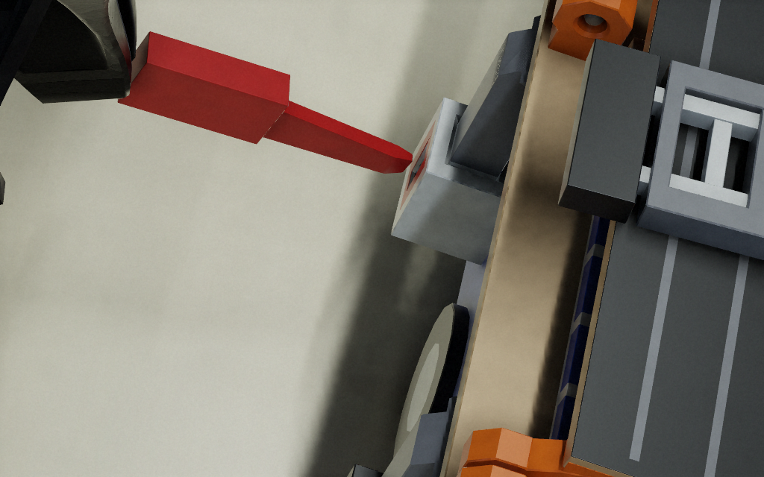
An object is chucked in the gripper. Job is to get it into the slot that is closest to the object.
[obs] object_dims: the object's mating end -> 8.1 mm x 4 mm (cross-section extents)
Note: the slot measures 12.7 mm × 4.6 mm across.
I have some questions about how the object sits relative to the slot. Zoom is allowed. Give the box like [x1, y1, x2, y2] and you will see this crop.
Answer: [290, 70, 450, 230]
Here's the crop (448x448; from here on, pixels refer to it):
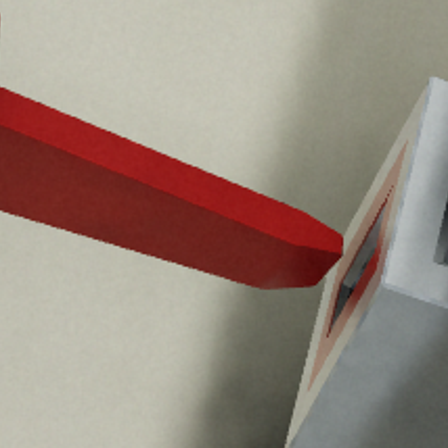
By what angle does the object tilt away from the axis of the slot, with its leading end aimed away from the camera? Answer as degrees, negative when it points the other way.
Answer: 15
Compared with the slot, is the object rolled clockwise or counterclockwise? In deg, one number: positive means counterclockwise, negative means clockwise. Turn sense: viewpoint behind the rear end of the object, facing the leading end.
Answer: 3
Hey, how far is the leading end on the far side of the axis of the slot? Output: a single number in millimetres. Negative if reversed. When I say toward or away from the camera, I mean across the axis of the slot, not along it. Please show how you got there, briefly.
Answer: Leading end at (328, 262), slot at (358, 266)
Gap along the axis ≈ 2.0 mm
Pushed straight in, it lands at (351, 270)
Its miss has a component of 5.5 px away from the camera
Scale that way ≈ 1.32 px/mm
Offset = 5.5 / 1.32 = 4.2 mm
Answer: 4.2
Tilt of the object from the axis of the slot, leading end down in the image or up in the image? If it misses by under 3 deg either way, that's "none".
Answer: none
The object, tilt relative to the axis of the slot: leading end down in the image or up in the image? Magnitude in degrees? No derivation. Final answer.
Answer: 2 deg up
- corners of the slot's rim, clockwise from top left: (386, 202), (374, 250), (331, 330), (343, 282)
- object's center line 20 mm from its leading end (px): (115, 197)
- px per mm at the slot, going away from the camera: 1.3
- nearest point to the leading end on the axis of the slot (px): (335, 258)
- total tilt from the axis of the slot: 15 deg
